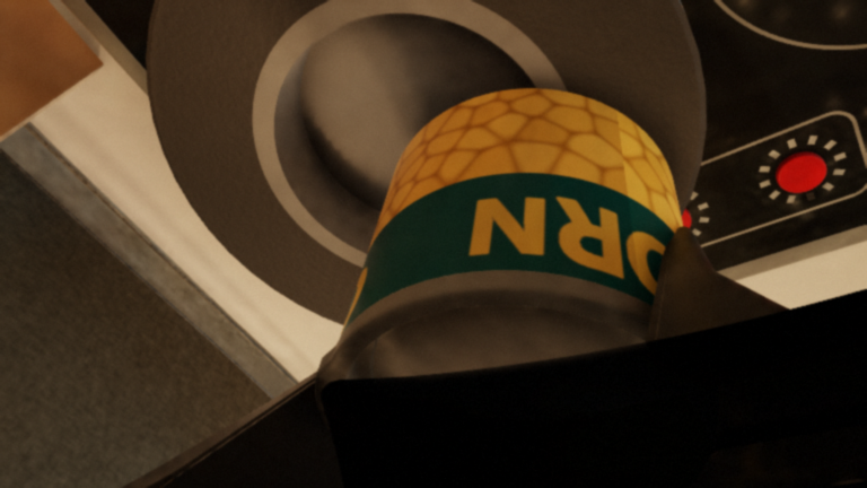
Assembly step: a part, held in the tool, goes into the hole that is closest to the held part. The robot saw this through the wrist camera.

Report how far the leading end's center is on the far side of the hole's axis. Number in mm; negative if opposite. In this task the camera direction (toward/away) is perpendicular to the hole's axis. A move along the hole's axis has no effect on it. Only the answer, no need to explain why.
6.6
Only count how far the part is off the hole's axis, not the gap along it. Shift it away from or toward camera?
Toward
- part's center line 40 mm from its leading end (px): x=520, y=349
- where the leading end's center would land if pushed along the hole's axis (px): x=528, y=206
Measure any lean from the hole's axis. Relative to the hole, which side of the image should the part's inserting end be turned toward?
Right
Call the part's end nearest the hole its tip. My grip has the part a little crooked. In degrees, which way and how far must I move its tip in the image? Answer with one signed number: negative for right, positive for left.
-2°
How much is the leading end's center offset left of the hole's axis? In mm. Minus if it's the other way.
-29.1
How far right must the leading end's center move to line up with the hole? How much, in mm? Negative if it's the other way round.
-29.1
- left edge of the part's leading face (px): x=390, y=188
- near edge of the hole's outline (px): x=431, y=16
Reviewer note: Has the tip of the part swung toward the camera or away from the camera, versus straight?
The tip has swung 3° toward the camera.
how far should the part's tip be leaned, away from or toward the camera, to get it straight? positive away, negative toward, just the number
+3°
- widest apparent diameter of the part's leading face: 285 px
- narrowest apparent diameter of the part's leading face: 223 px
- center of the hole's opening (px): x=411, y=157
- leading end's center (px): x=527, y=215
